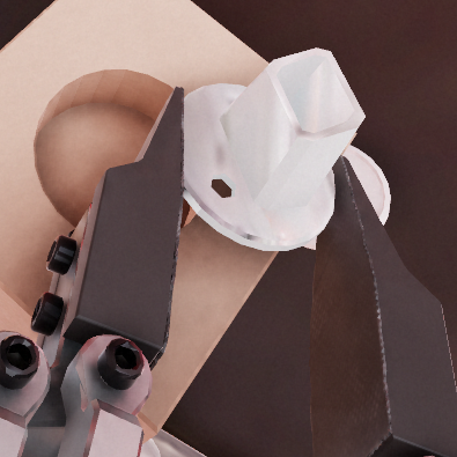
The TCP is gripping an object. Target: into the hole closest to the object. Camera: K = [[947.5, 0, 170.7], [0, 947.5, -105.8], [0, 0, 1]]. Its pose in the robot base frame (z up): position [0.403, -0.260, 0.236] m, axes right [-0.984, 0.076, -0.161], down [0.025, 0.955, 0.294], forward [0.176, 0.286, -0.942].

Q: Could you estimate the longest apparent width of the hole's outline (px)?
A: 186 px
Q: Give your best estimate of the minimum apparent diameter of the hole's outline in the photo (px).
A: 170 px
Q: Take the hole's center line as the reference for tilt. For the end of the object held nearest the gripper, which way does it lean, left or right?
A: right
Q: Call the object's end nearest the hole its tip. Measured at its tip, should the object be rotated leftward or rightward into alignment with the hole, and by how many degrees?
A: Rightward, 8°
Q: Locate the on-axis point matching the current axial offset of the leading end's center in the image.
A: (135, 134)
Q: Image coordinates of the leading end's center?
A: (248, 166)
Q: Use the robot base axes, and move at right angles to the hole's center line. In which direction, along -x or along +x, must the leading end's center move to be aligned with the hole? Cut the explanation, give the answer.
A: +x
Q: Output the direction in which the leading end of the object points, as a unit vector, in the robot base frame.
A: [0.51, 0.82, -0.26]
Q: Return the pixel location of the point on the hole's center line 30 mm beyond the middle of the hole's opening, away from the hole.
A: (167, 78)
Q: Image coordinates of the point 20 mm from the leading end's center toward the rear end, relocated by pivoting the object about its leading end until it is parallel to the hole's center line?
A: (287, 119)
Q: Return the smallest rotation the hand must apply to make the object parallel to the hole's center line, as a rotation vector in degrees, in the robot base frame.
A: [-11, 8, 3]
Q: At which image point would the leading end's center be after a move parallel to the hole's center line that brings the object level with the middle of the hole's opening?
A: (235, 182)
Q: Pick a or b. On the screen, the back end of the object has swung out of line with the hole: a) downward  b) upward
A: b
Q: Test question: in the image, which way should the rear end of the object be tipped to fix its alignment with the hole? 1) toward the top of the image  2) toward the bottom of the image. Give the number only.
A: 2
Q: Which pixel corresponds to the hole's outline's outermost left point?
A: (33, 141)
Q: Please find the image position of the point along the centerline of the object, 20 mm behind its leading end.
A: (300, 100)
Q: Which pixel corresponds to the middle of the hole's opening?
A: (125, 152)
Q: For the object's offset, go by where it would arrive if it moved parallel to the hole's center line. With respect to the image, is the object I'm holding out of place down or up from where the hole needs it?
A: down
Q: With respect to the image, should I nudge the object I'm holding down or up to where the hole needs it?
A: up
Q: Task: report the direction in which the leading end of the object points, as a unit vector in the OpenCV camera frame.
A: [-0.40, 0.72, 0.57]
